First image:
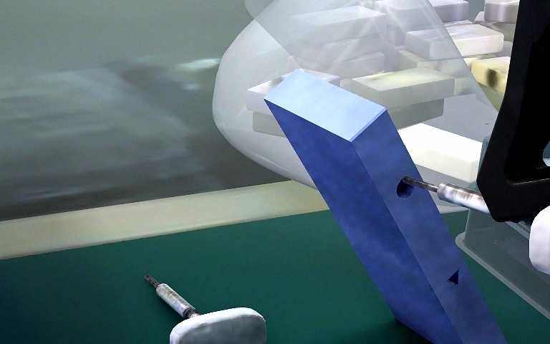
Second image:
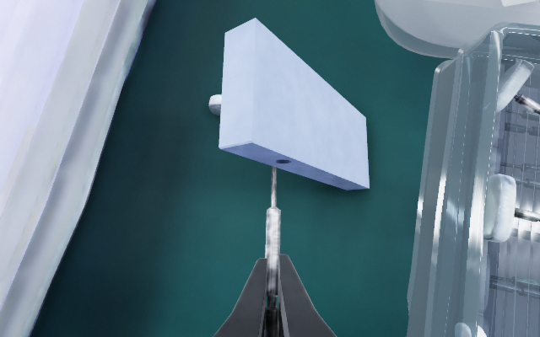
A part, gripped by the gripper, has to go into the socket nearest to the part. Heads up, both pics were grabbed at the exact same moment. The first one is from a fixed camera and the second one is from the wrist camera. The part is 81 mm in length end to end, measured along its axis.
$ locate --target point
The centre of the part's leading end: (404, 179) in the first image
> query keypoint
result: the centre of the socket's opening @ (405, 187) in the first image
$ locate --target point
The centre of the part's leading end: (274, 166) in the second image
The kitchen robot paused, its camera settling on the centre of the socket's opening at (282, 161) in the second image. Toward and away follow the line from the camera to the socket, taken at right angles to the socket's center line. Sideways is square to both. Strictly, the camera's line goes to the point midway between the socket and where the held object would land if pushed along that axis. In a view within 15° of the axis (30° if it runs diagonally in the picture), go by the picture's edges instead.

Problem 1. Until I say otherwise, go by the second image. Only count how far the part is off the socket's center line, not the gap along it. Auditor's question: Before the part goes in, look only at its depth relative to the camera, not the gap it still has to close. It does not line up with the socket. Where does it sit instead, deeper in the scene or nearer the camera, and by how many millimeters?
Nearer the camera, 4.6 mm
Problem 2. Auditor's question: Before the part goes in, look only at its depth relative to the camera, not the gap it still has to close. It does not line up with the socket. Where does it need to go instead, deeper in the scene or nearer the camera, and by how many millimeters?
Deeper in the scene, 4.6 mm
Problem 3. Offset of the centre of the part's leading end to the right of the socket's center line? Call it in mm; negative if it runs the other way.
-3.6
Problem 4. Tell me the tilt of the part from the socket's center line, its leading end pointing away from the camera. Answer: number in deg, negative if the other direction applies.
8
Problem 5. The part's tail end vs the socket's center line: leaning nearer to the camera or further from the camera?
Nearer
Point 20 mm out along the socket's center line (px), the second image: (282, 207)
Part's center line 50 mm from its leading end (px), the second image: (272, 292)
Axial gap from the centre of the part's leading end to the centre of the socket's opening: 3.2 mm
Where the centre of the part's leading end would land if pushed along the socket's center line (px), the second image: (274, 159)
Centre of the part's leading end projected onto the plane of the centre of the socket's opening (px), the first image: (398, 176)
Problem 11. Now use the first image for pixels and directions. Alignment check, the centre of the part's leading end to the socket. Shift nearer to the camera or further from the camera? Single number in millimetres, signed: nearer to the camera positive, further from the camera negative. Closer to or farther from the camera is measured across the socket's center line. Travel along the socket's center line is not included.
-5.4
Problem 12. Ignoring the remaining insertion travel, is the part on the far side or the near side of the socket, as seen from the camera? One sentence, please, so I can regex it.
It is on the near side.
